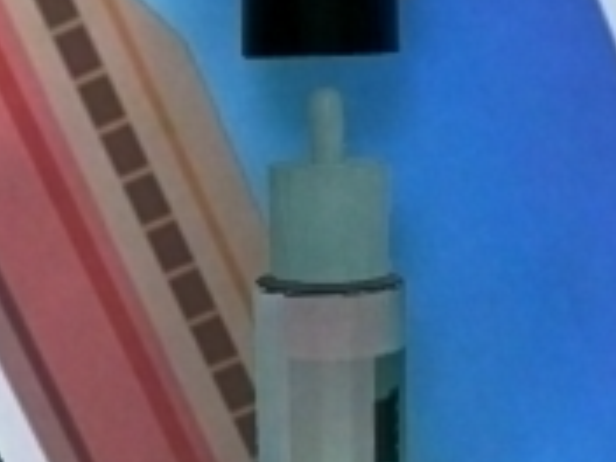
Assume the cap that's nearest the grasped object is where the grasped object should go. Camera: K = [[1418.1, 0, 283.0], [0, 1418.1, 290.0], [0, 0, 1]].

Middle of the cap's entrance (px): (321, 55)
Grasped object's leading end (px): (326, 86)
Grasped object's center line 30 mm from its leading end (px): (331, 373)
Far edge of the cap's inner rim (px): (321, 54)
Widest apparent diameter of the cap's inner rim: 135 px
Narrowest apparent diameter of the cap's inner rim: 3 px
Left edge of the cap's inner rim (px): (252, 57)
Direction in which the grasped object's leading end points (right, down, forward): [-0.02, -0.98, -0.18]
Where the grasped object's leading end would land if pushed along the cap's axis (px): (325, 55)
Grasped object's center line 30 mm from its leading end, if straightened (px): (334, 373)

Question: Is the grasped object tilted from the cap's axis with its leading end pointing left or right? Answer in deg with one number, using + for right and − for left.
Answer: 1
